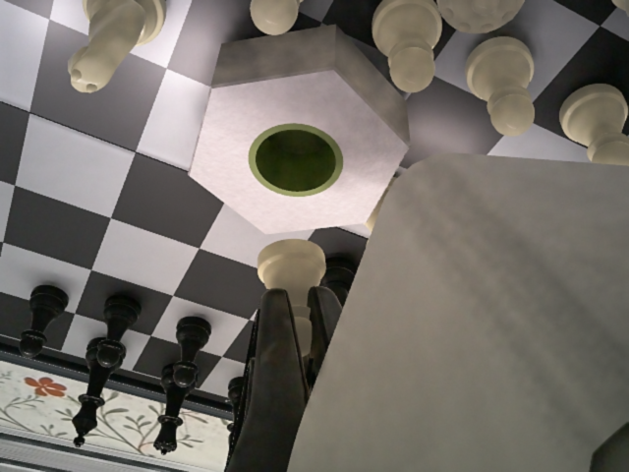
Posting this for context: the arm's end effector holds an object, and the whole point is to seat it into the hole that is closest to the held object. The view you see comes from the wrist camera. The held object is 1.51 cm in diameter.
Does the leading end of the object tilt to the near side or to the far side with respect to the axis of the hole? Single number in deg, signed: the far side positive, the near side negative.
-6
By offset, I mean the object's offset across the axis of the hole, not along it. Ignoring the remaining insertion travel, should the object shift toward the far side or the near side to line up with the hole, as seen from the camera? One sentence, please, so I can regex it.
It should shift toward the near side.
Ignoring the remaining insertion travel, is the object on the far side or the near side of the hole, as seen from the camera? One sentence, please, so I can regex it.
It is on the far side.
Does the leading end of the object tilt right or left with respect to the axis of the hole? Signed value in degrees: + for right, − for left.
-7
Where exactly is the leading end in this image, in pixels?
(291, 258)
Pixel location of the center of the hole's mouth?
(295, 161)
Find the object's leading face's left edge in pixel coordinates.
(257, 258)
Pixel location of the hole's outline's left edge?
(255, 158)
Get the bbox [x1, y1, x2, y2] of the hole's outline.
[255, 129, 335, 191]
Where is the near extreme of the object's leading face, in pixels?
(293, 237)
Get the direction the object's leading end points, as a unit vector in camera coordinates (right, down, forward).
[-0.08, -0.80, 0.60]
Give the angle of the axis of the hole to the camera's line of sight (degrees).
40
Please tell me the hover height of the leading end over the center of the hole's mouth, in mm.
20.4
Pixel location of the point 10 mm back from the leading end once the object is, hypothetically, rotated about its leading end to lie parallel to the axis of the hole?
(288, 293)
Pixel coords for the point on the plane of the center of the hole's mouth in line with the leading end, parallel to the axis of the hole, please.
(296, 195)
